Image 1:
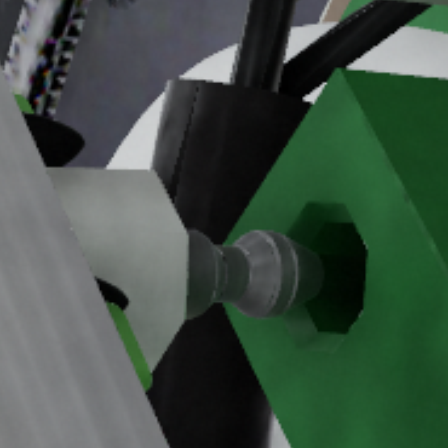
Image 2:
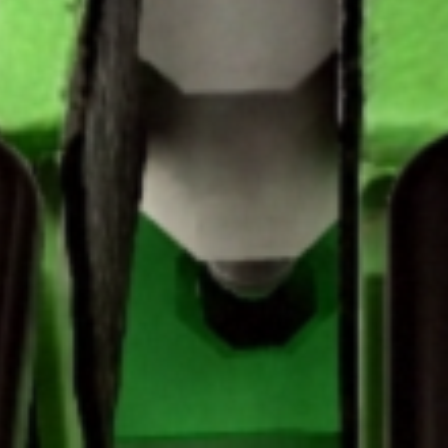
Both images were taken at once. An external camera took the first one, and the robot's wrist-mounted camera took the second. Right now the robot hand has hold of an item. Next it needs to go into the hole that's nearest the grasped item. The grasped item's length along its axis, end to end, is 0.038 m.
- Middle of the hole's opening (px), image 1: [320, 276]
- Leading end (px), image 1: [312, 274]
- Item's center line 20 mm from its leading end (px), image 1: [101, 273]
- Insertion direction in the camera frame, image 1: [0.88, 0.01, 0.47]
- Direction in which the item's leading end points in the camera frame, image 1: [0.88, -0.03, 0.48]
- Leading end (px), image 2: [252, 278]
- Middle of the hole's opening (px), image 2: [255, 283]
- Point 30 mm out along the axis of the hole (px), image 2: [227, 55]
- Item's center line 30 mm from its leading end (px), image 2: [240, 55]
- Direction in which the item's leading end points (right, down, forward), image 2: [0.04, 0.67, 0.74]
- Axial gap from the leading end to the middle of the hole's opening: 1 mm
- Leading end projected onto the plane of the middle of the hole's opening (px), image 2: [253, 283]
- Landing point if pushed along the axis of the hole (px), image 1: [320, 275]
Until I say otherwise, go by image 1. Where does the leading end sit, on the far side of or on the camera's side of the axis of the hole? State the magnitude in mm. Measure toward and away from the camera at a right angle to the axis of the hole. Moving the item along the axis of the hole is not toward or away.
0 mm
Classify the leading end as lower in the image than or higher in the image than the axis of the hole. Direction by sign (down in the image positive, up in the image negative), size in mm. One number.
0
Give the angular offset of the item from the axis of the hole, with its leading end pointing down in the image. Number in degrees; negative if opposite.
-2
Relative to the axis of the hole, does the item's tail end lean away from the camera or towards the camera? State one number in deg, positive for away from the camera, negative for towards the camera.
-1
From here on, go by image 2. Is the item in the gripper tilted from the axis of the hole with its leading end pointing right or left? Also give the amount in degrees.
Left, 2°
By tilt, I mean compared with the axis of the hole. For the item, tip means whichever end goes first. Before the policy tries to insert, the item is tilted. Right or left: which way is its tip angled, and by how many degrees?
Left, 2 degrees
